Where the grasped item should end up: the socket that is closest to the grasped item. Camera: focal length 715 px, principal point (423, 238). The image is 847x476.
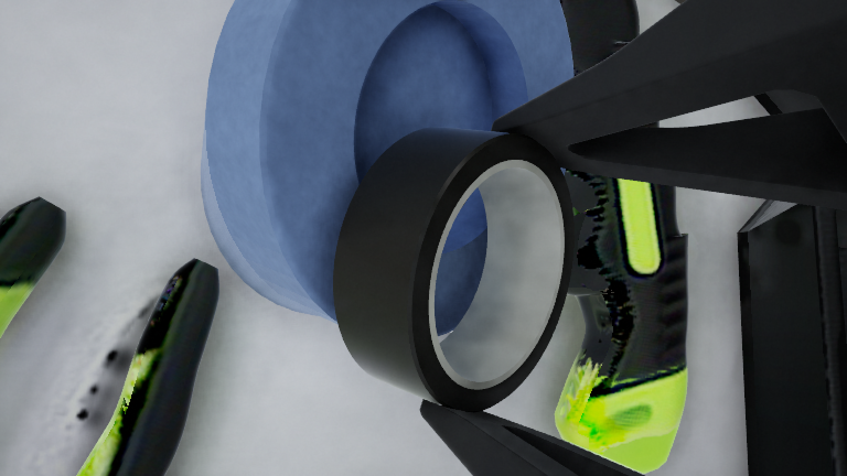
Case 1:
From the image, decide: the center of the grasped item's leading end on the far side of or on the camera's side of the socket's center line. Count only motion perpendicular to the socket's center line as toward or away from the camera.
Camera's side
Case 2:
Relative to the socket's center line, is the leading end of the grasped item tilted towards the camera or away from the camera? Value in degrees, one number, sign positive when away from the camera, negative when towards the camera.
-4
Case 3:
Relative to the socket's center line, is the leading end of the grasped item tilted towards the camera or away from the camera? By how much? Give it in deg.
Towards, 4 deg
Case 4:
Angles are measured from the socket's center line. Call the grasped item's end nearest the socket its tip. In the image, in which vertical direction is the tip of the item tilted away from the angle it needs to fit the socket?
Down
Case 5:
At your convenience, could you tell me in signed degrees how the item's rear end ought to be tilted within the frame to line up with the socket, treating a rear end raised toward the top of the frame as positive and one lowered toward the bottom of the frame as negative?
-2°
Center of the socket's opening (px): (451, 132)
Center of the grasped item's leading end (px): (428, 257)
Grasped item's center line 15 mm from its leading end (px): (490, 272)
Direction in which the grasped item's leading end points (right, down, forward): [-0.75, -0.17, 0.63]
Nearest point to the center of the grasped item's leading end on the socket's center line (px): (475, 135)
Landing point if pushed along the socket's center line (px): (405, 250)
